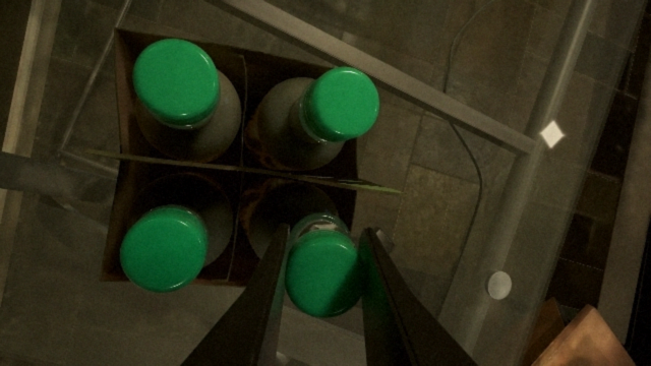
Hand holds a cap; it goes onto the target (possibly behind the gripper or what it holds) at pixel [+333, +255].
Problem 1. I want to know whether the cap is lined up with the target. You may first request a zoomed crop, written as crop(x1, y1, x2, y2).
crop(240, 200, 390, 350)
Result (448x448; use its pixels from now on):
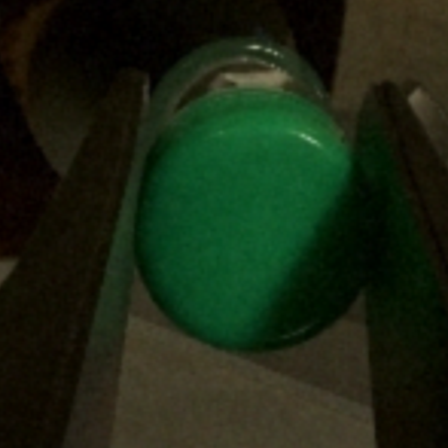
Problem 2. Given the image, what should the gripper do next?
Swing the cap's back end 14° right, pivoting on its leading end. Move the cap 4.6 mm right and 2.3 mm up in the image. Then guide it straight on.
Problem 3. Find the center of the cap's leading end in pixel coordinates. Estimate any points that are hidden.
[250, 195]
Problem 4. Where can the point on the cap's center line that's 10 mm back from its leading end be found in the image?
[253, 219]
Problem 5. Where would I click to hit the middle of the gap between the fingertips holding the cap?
[248, 91]
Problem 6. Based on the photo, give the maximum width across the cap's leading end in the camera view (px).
224 px
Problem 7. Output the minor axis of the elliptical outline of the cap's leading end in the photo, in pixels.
219 px
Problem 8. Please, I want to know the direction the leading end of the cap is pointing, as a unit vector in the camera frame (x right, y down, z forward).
[-0.04, -0.04, 1.00]
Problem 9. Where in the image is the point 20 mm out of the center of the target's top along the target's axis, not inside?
[336, 208]
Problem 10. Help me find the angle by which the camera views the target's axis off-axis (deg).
21°
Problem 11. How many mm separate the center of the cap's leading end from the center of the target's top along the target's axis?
3.9 mm
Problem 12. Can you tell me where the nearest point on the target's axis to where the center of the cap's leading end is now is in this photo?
[288, 173]
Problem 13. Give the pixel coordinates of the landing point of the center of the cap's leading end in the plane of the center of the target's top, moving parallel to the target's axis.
[241, 187]
